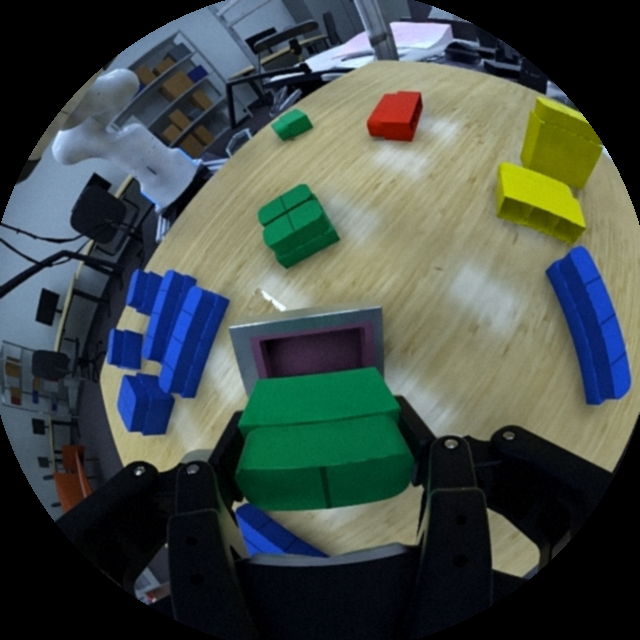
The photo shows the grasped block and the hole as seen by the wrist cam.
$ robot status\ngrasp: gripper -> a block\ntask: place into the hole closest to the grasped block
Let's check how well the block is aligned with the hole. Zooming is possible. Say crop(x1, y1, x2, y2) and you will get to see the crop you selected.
crop(200, 270, 500, 570)
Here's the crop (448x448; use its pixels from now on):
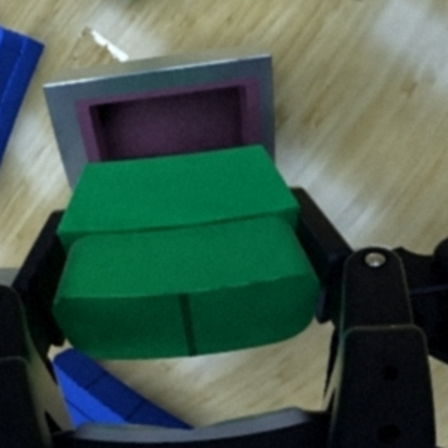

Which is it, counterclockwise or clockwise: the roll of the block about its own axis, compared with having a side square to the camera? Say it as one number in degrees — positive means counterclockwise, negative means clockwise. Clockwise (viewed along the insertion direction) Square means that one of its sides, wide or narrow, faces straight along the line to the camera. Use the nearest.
2

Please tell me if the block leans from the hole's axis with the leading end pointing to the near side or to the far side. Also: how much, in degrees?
1° to the far side

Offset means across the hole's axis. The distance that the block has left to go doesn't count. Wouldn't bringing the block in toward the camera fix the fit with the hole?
Yes

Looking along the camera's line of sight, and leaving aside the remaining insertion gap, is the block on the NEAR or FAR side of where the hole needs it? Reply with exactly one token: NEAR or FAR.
FAR

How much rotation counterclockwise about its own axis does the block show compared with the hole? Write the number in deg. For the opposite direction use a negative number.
-1

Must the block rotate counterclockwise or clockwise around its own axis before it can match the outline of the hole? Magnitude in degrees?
1° counterclockwise

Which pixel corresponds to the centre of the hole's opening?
(171, 132)

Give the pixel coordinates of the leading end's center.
(177, 193)

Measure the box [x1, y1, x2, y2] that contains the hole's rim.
[88, 84, 250, 174]

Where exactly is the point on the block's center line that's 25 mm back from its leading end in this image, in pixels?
(181, 237)

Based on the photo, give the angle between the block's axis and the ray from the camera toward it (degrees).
33

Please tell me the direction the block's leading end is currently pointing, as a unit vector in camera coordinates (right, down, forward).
[-0.04, -0.23, 0.97]

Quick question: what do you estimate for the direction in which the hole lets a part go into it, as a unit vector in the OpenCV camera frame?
[-0.05, -0.25, 0.97]

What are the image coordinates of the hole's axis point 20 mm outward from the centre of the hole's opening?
(173, 154)

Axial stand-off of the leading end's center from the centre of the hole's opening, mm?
25 mm

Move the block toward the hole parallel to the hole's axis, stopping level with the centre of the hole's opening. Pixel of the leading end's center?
(175, 161)

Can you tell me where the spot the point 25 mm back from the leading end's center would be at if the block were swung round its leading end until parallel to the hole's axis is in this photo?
(182, 238)
